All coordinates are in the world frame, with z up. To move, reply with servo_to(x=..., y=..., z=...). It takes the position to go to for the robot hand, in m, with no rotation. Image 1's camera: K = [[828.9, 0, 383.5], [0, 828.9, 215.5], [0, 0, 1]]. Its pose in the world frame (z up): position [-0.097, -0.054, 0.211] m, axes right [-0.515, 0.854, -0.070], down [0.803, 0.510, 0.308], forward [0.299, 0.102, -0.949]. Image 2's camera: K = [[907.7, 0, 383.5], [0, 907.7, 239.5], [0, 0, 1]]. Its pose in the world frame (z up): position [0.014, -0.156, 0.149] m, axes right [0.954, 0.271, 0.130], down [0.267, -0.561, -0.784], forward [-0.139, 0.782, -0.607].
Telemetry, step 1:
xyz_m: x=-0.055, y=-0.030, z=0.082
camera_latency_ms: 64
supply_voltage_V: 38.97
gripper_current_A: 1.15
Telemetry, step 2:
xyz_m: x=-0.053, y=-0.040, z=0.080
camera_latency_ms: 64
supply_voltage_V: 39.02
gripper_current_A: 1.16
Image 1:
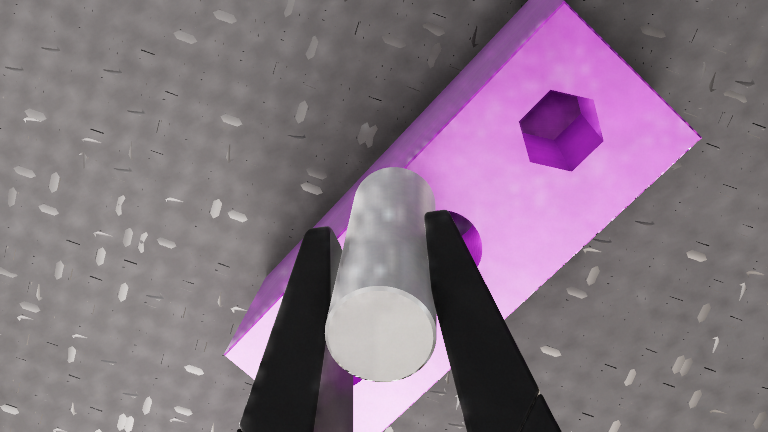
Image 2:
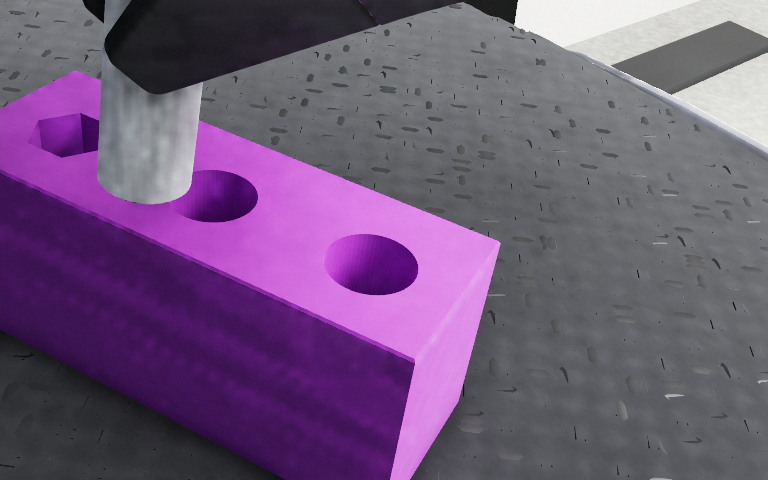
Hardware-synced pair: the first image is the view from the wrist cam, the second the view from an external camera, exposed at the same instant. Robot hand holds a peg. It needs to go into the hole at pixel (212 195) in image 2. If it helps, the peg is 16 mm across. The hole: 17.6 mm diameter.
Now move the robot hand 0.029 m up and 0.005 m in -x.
servo_to(x=-0.058, y=-0.040, z=0.109)
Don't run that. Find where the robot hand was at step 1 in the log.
x=-0.055, y=-0.030, z=0.082
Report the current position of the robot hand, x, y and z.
x=-0.053, y=-0.040, z=0.080
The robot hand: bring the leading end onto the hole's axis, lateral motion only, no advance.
servo_to(x=-0.047, y=-0.025, z=0.080)
